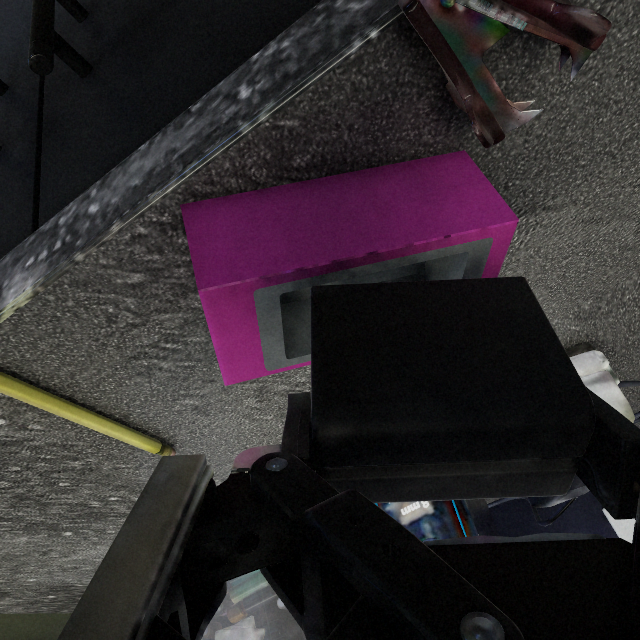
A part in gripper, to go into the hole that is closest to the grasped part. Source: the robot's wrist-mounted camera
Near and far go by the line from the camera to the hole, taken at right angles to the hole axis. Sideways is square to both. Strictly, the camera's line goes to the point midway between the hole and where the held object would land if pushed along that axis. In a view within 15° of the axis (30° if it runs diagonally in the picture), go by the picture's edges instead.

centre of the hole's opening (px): (373, 308)
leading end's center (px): (413, 326)
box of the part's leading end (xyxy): [309, 275, 526, 372]
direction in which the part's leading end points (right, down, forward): [-0.02, -0.62, 0.78]
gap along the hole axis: 19.0 mm

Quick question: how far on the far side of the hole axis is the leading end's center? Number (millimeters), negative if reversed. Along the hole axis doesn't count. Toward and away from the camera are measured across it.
-6.0

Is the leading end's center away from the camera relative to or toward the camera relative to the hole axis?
toward

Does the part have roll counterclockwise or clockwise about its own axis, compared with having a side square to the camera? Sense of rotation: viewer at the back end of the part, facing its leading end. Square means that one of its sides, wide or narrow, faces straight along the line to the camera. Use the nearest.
clockwise

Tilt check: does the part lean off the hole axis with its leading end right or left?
right

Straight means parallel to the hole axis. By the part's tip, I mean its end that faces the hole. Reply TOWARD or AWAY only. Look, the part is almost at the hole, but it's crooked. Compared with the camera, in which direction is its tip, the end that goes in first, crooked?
AWAY

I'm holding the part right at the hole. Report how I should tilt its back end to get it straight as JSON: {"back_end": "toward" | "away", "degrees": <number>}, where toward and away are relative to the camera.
{"back_end": "away", "degrees": 18}
